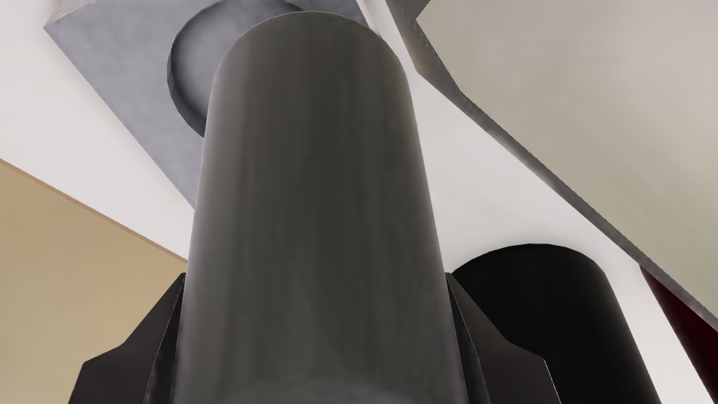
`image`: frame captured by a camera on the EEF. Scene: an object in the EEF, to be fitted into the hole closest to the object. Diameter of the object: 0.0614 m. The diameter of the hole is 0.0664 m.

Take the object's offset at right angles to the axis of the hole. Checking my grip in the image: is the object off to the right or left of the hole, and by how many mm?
Right, 18.2 mm

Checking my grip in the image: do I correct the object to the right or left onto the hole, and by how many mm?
Left, 18.2 mm

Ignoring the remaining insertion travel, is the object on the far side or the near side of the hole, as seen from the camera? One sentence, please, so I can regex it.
It is on the near side.

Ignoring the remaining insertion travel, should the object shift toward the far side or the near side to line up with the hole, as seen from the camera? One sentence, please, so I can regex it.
It should shift toward the far side.

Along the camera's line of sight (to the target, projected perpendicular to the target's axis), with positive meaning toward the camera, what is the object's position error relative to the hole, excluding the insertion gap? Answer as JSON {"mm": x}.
{"mm": 16.5}
